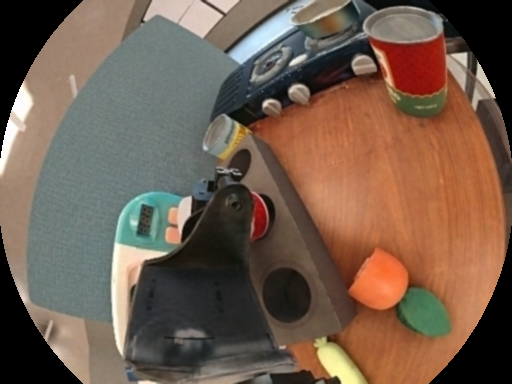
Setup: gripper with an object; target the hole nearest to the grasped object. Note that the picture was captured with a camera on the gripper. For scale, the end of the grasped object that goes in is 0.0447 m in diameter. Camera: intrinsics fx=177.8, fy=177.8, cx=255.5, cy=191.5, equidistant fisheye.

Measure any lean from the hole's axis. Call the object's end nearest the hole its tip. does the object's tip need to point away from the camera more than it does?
no
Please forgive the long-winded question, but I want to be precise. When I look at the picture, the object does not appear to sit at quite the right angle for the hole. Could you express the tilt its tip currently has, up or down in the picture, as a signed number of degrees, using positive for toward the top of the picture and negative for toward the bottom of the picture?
+19.6°
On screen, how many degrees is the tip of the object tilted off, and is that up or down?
19.6°, up
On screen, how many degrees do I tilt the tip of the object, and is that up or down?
19.6°, down
